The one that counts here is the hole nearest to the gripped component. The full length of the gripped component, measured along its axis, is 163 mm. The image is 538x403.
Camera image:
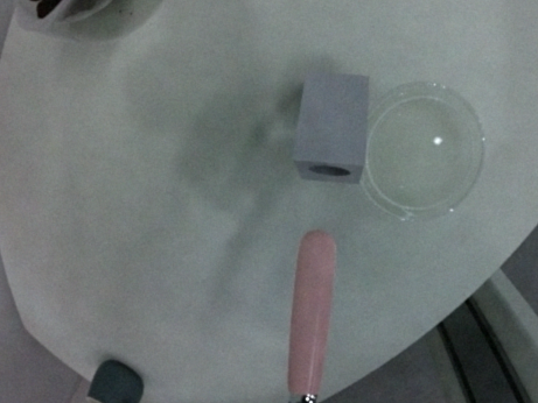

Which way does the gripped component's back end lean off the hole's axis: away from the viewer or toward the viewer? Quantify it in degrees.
Toward, 12 deg
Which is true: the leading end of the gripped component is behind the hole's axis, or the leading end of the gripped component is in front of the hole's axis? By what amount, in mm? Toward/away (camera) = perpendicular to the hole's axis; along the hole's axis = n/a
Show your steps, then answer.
Leading end at (319, 230), hole at (329, 170)
Gap along the axis ≈ 23.1 mm
Pushed straight in, it lands at (324, 174)
Its miss has a component of 4.3 px away from the viewer
Scale that way ≈ 0.75 px/mm
Offset = 4.3 / 0.75 = 5.7 mm
=> Behind, 5.7 mm
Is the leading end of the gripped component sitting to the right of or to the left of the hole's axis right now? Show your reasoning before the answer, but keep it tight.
Leading end at (319, 230), hole at (329, 170)
Gap along the axis ≈ 23.1 mm
Pushed straight in, it lands at (324, 174)
Its miss has a component of 4.5 px to the left
Scale that way ≈ 2.48 px/mm
Offset = 4.5 / 2.48 = 1.8 mm
=> Left
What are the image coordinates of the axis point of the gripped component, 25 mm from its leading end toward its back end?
(312, 293)
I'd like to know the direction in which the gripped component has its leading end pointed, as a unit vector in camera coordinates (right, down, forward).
[0.09, -0.92, 0.38]
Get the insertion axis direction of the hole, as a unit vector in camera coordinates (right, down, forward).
[0.10, -0.98, 0.17]
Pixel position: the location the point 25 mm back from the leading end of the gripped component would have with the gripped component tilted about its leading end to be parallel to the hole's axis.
(312, 292)
